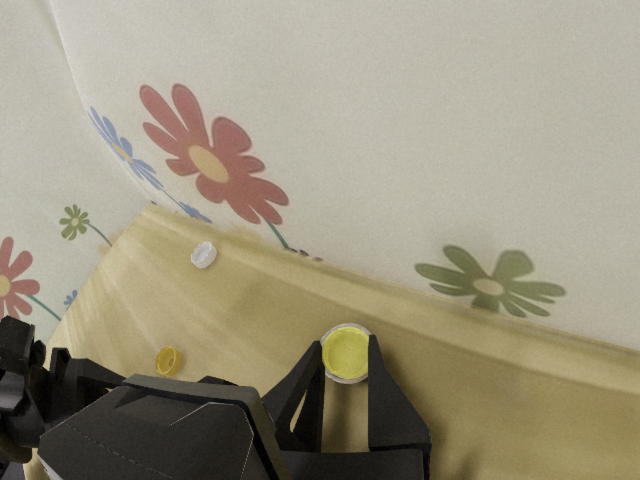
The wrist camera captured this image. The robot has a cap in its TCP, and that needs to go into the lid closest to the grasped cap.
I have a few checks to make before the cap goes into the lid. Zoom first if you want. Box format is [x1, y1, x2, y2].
[310, 300, 440, 430]
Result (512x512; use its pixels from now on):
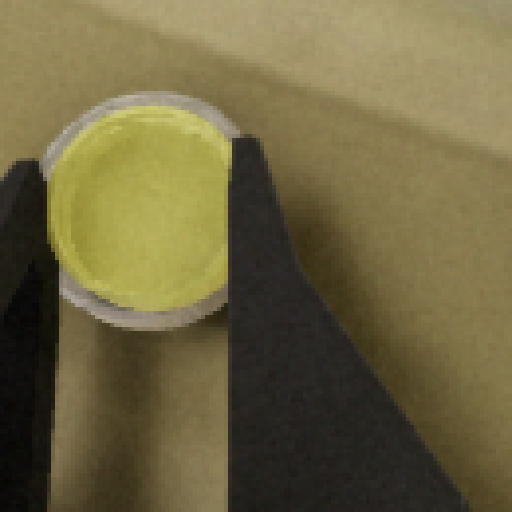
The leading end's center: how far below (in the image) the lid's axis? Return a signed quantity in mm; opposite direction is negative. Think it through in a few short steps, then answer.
Leading end at [159, 217], lid at [139, 201]
Gap along the axis ≈ 10.4 mm
Pushed straight in, it lands at [176, 235]
Its miss has a component of 39.4 px toward the bottom of the picture
Scale that way ≈ 5.76 px/mm
Offset = 39.4 / 5.76 = 6.8 mm
So: 6.8
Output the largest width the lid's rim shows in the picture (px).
230
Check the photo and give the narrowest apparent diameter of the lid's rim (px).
204
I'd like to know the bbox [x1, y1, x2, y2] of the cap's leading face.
[64, 125, 256, 312]
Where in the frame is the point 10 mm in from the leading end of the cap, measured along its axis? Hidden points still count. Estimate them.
[145, 204]
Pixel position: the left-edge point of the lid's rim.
[31, 215]
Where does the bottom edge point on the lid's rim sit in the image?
[144, 312]
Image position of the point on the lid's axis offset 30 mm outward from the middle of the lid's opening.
[78, 137]
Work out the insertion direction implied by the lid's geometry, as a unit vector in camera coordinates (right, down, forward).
[0.36, 0.62, 0.69]
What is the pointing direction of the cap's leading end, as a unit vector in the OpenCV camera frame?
[0.29, 0.55, 0.78]
